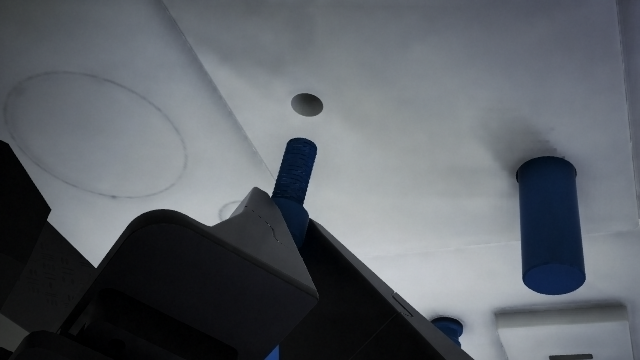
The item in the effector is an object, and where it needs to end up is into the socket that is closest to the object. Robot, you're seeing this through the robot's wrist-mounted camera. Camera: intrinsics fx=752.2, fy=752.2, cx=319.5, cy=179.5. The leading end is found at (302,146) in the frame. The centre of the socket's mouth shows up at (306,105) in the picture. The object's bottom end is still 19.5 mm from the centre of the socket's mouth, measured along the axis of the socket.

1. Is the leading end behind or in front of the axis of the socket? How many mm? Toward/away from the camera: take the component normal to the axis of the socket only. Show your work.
Leading end at (302,146), socket at (306,105)
Gap along the axis ≈ 19.5 mm
Pushed straight in, it lands at (312,94)
Its miss has a component of 11.8 px toward the viewer
Scale that way ≈ 2.55 px/mm
Offset = 11.8 / 2.55 = 4.6 mm
Final answer: in front, 4.6 mm
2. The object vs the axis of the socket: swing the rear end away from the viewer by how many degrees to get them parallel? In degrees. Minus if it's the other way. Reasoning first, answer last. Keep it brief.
Leading end at (302,146)
20 mm back along its center line: (284,211)
If it were straight, that would be at (289,207)
The difference has a component of 4.8 px away from the viewer
At about 2.43 px/mm, that's 4.8 / 2.43 = 2.0 mm
Its rear end leans asin(2.0 / 20) = 6° that way, so its leading end points toward the viewer
Final answer: -6
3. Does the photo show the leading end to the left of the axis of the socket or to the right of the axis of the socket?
right
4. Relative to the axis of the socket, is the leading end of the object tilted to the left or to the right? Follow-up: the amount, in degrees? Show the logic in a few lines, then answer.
Leading end at (302,146)
20 mm back along its center line: (284,211)
If it were straight, that would be at (289,207)
The difference has a component of 4.6 px to the left
At about 4.11 px/mm, that's 4.6 / 4.11 = 1.1 mm
Its rear end leans asin(1.1 / 20) = 3° that way, so its leading end points to the right
Final answer: right, 3°
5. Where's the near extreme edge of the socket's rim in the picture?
(309,94)
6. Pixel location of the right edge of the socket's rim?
(322,108)
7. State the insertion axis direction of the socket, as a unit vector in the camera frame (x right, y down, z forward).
[0.14, -0.77, 0.63]
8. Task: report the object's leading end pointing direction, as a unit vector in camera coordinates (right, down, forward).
[0.20, -0.81, 0.55]
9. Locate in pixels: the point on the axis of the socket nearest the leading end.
(296,157)
